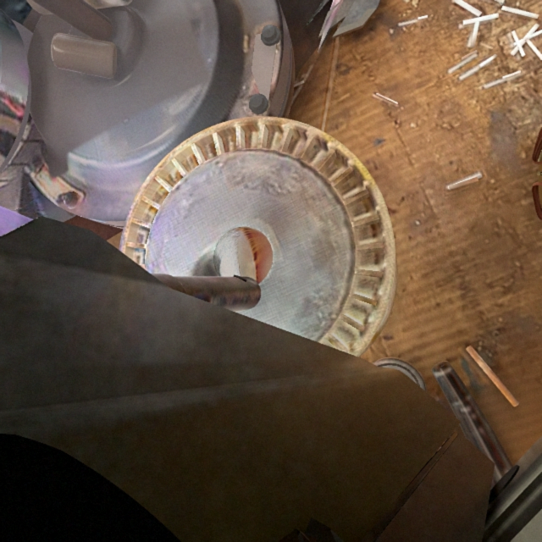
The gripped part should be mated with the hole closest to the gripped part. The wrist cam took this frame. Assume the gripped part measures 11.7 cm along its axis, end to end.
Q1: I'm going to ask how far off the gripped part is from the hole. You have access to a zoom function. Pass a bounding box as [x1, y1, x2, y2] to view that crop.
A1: [110, 190, 340, 420]
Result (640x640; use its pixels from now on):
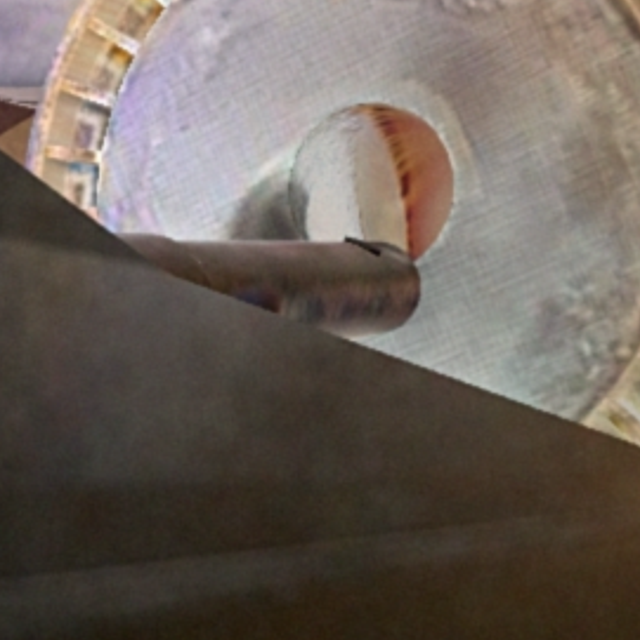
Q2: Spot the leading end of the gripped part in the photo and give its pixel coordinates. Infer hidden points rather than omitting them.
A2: [378, 287]
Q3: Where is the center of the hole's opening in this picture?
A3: [369, 188]
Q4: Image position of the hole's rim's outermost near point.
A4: [451, 208]
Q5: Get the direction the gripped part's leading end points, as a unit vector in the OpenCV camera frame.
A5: [0.28, 0.01, 0.96]
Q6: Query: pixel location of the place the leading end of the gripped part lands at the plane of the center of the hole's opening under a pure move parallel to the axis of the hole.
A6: [384, 288]
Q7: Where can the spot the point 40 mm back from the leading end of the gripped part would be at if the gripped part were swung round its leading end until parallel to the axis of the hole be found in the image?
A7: [263, 269]
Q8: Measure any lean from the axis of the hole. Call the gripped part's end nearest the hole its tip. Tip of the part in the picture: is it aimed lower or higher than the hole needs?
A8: higher
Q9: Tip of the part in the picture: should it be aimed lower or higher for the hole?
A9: lower
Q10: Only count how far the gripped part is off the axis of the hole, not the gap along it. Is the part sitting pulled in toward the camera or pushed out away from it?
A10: Pulled in toward the camera, 6.5 mm.
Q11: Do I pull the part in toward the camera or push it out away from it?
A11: Push it out away from the camera, 6.5 mm.
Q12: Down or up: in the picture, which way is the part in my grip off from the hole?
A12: down
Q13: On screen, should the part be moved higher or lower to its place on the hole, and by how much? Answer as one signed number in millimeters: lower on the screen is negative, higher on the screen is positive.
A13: +14.3 mm
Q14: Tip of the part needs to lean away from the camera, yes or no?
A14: No
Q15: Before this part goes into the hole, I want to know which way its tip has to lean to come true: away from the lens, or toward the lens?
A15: Toward the lens
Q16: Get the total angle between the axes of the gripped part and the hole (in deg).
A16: 5 deg
